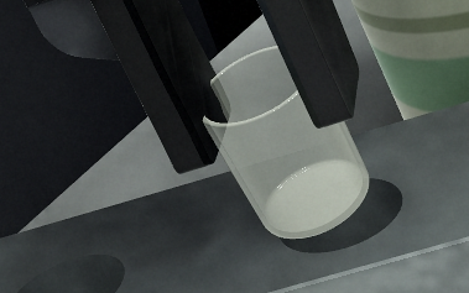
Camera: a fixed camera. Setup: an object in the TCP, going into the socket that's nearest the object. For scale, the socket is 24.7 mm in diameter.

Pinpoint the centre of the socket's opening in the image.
(339, 213)
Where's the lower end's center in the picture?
(316, 199)
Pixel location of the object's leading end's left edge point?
(263, 224)
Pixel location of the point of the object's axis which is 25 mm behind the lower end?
(263, 100)
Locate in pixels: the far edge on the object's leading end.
(305, 169)
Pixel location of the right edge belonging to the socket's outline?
(401, 192)
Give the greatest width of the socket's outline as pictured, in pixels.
129 px
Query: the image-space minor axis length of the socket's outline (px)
65 px
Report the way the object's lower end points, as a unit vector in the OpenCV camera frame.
[0.38, 0.75, 0.53]
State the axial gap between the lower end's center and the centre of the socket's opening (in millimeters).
2.0 mm
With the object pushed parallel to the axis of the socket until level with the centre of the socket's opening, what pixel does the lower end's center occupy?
(319, 208)
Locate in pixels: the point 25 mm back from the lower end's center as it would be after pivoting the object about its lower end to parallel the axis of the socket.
(276, 88)
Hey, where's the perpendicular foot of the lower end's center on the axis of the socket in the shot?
(336, 205)
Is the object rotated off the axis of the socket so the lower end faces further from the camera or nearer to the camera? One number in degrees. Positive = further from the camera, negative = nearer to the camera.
+6.6
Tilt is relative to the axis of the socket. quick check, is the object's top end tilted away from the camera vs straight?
no
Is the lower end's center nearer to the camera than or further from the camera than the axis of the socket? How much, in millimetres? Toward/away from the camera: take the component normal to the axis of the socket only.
Further, 4.7 mm
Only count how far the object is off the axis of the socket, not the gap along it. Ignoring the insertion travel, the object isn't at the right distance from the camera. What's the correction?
Bring it closer to the camera.
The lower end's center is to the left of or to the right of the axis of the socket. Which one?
Left
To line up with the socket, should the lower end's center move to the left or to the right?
Right
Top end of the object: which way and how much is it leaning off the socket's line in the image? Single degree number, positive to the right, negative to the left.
-6.7°
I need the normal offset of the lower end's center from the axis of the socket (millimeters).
5.8 mm
